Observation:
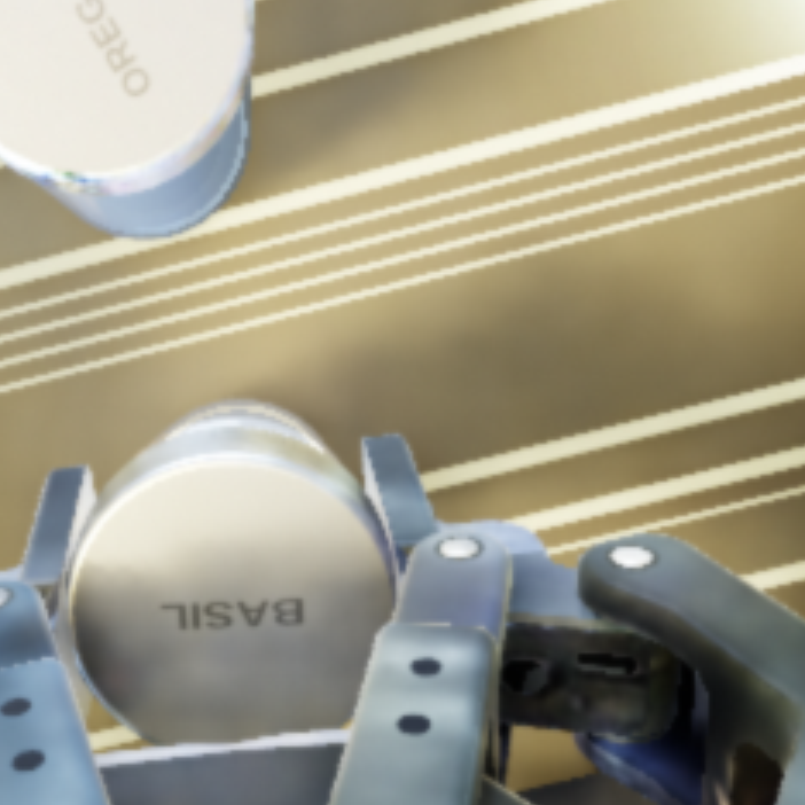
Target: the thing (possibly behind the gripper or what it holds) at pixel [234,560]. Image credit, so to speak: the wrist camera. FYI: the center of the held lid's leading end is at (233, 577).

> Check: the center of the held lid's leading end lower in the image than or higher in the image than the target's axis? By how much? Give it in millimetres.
0.0 mm
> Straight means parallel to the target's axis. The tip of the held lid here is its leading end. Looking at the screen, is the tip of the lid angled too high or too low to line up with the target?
Too high
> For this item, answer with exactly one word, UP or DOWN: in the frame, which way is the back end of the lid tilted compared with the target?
DOWN
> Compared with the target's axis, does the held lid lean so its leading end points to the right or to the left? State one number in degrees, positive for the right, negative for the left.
-0.2
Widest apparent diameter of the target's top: 276 px
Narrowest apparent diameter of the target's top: 268 px
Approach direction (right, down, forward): [0.03, -0.14, 0.99]
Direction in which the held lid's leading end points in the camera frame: [0.03, -0.35, 0.94]
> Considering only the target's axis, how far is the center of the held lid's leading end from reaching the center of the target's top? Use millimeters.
Unclear from nearly end-on: probably 4 to 24 mm. A side view would settle it.
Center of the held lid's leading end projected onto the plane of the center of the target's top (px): (235, 560)
